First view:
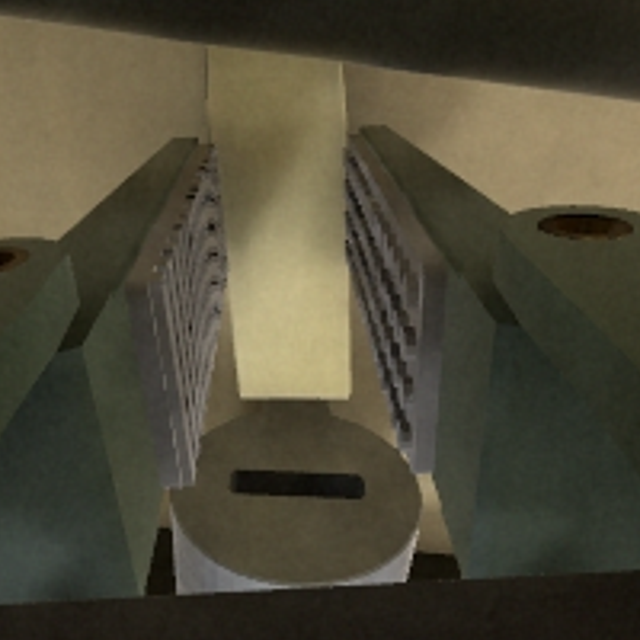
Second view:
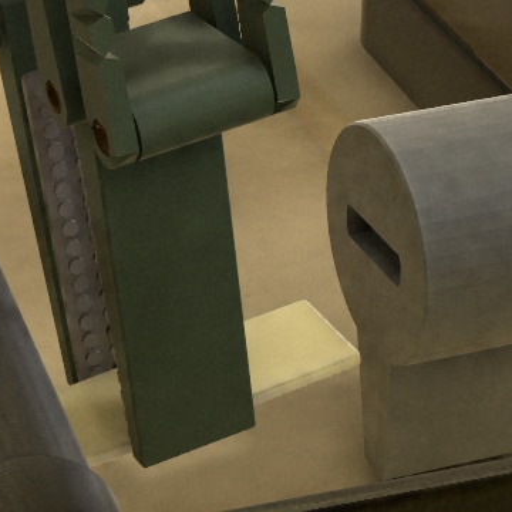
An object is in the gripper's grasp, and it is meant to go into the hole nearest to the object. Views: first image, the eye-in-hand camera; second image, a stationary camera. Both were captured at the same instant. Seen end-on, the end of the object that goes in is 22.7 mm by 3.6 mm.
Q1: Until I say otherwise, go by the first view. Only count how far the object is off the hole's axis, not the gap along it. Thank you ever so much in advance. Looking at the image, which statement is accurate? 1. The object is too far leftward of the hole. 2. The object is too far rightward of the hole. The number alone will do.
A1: 1

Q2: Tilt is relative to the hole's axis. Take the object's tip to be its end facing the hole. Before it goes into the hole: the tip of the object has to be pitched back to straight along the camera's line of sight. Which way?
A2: Away from the lens

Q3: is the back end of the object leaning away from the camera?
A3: yes

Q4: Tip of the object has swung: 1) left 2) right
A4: 2

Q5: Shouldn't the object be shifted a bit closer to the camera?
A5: Yes

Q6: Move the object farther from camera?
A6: No

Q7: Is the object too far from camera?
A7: Yes

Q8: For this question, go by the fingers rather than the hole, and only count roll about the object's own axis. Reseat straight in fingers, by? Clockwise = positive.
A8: -5°

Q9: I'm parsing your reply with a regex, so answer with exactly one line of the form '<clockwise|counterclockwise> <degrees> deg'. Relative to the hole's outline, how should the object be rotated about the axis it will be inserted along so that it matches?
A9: counterclockwise 4 deg
